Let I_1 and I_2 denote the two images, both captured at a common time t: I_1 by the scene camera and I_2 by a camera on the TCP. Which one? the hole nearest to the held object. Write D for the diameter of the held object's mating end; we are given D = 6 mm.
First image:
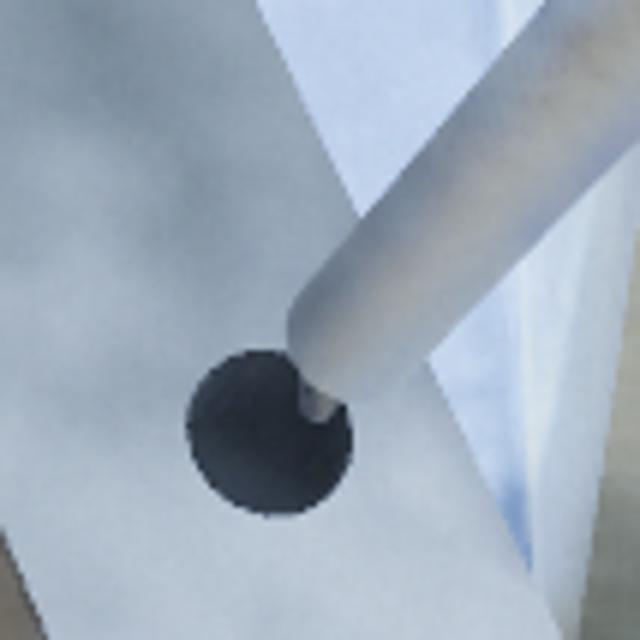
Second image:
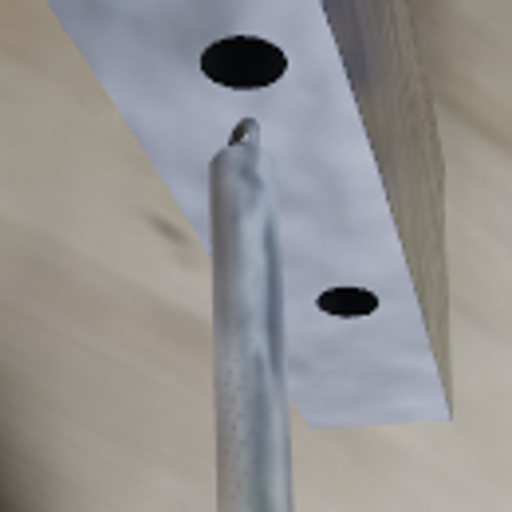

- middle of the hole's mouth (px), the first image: (270,432)
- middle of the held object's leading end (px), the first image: (313,378)
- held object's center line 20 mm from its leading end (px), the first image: (457,219)
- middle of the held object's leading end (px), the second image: (241,123)
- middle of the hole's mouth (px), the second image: (243,63)
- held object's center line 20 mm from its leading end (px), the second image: (248,293)
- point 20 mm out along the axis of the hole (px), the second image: (237,220)
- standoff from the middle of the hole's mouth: 8.3 mm
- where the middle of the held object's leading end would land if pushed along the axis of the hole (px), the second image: (243,62)
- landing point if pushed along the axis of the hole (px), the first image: (270,429)
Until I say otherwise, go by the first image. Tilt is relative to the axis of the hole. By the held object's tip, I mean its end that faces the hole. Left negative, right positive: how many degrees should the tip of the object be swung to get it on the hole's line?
2.9°
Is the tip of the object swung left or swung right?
It's swung left.
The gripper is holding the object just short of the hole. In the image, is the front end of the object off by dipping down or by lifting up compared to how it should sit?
down
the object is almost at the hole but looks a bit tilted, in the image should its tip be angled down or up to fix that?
its tip should be angled up.
